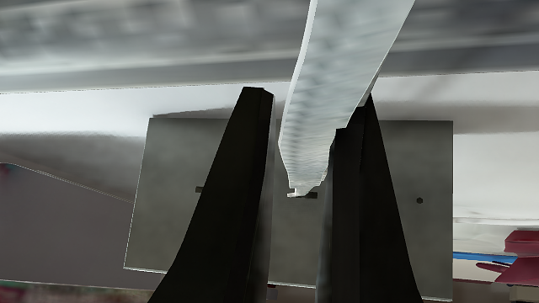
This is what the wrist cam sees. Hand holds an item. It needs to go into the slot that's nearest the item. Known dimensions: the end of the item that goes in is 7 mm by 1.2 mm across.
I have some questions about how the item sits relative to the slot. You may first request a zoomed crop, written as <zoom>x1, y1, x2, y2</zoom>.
<zoom>250, 140, 350, 240</zoom>
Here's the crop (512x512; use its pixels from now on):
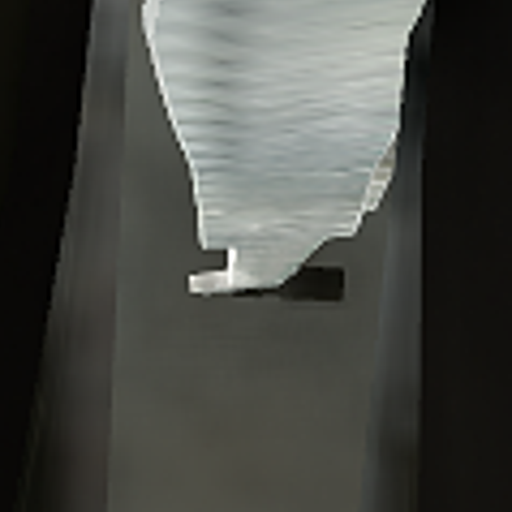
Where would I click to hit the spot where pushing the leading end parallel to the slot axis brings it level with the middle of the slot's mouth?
(253, 299)
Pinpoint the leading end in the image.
(236, 282)
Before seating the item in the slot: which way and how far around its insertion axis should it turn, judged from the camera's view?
clockwise 11°
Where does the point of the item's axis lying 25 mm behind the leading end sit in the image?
(243, 243)
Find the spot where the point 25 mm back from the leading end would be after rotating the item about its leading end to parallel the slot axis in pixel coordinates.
(156, 200)
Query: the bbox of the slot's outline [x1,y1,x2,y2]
[230, 262, 345, 302]
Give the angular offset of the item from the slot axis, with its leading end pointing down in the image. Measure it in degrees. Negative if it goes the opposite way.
-7
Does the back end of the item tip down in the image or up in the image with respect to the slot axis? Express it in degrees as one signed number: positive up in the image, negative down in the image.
-7
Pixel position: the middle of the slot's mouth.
(287, 282)
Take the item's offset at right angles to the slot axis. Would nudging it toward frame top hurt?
No
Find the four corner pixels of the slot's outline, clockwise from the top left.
(233, 262), (345, 268), (342, 302), (230, 296)
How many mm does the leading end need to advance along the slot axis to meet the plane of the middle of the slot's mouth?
6.3 mm
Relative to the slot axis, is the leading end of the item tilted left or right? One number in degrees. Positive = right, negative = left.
-12
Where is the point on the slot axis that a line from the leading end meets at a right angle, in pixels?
(271, 264)
